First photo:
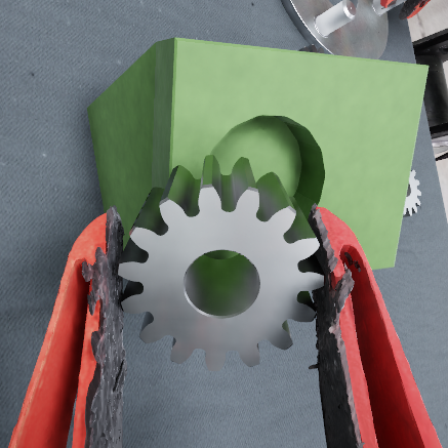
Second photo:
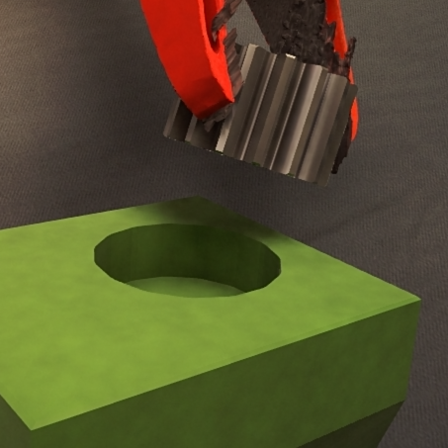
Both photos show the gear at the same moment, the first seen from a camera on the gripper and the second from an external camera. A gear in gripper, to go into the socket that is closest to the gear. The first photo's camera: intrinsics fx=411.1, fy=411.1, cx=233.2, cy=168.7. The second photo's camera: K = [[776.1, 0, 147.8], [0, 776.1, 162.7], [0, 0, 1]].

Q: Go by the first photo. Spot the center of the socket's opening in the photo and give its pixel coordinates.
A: (266, 183)

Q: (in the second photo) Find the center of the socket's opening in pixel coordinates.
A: (187, 256)

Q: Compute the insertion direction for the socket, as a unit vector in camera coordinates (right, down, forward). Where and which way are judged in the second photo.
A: [-0.05, 0.96, 0.27]

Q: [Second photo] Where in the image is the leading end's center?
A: (243, 161)

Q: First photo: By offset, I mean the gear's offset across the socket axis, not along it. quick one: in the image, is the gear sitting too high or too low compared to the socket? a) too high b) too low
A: b

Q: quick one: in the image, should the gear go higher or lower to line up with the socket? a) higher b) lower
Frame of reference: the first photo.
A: a

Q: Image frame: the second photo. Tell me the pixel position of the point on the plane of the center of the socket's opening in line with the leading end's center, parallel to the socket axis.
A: (237, 230)

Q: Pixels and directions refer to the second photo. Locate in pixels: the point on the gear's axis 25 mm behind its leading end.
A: (273, 65)

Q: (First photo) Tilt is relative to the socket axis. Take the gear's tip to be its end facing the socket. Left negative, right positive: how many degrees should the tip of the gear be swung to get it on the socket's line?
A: -19.9°

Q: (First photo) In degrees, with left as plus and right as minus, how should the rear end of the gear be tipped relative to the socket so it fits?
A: -19.9°

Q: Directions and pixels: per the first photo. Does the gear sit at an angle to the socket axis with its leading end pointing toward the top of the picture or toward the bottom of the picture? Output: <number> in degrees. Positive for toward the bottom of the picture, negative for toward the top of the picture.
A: -0.8

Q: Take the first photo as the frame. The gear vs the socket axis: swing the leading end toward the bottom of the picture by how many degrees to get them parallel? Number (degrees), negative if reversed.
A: 0.8

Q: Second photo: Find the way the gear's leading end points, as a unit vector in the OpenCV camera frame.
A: [-0.30, 0.95, 0.04]

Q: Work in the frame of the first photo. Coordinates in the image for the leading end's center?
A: (220, 232)

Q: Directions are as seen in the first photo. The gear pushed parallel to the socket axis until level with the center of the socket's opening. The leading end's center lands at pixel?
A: (199, 210)

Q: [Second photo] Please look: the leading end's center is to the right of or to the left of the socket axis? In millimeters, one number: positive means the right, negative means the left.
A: 12

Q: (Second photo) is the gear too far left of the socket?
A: no

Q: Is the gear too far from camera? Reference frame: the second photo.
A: Yes

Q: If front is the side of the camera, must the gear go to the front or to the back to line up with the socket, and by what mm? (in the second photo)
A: To the front, 20 mm.
